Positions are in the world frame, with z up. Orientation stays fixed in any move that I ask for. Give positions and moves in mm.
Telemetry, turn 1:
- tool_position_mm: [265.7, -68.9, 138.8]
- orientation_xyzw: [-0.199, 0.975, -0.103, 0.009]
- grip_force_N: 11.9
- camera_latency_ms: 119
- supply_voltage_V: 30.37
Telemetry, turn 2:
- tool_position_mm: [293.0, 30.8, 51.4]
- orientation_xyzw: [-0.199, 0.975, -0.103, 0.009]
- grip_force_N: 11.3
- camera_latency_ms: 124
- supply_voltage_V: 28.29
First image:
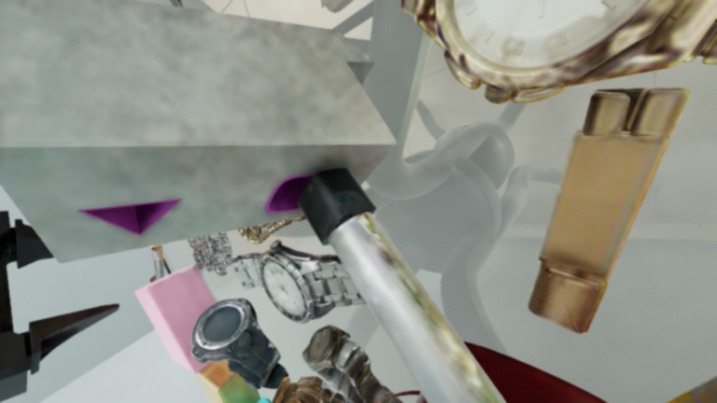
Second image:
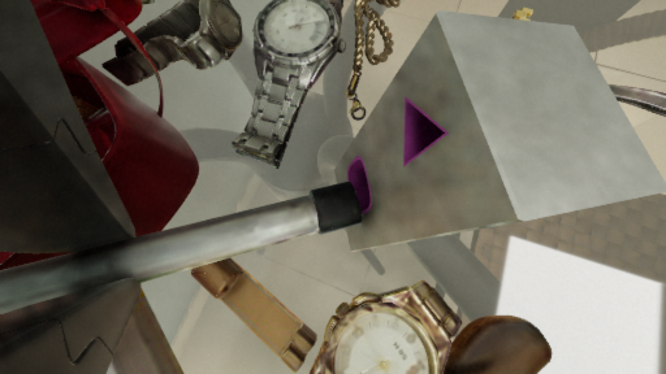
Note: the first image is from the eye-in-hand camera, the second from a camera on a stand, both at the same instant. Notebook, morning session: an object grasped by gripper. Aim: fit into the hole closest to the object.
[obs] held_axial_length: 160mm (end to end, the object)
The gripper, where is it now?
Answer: [293.0, 30.8, 51.4]
